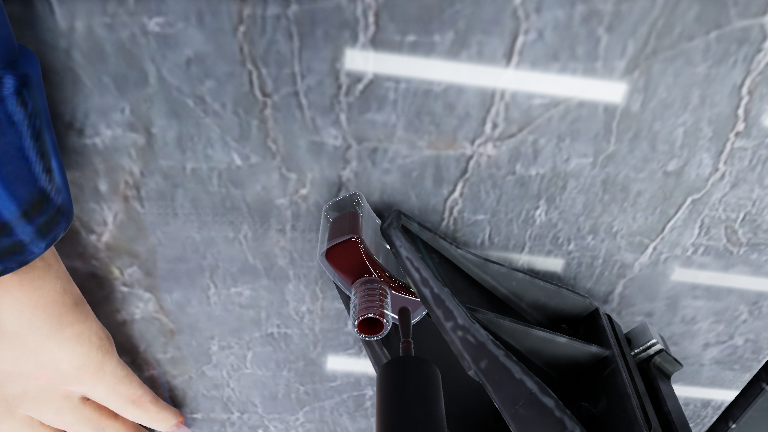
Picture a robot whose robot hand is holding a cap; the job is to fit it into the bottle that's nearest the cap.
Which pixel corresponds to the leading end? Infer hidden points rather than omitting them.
[404, 309]
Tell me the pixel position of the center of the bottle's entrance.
[370, 326]
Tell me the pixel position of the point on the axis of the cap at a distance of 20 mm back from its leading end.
[406, 363]
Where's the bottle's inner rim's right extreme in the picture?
[383, 326]
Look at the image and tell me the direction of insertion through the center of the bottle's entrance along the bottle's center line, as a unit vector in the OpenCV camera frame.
[0.01, -0.59, 0.81]
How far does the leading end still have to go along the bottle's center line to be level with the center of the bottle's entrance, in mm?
0.8 mm
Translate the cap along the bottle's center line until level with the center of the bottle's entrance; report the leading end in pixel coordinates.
[404, 307]
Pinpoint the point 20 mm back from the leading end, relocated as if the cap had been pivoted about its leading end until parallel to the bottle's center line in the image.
[406, 369]
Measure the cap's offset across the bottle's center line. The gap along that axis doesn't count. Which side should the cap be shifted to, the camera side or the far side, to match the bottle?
The far side, 7.5 mm.
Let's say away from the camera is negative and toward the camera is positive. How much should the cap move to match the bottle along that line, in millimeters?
-7.5 mm
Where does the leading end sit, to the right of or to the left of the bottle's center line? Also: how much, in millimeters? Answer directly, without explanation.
9.2 mm right
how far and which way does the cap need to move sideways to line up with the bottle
9.2 mm left
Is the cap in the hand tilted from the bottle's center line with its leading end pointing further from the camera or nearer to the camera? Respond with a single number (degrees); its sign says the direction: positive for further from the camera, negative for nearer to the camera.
+6
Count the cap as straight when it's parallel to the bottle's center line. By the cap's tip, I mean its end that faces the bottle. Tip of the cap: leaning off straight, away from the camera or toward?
Away
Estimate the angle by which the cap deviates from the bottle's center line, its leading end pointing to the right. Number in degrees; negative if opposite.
0
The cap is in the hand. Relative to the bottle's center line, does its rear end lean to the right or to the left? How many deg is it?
0 degrees
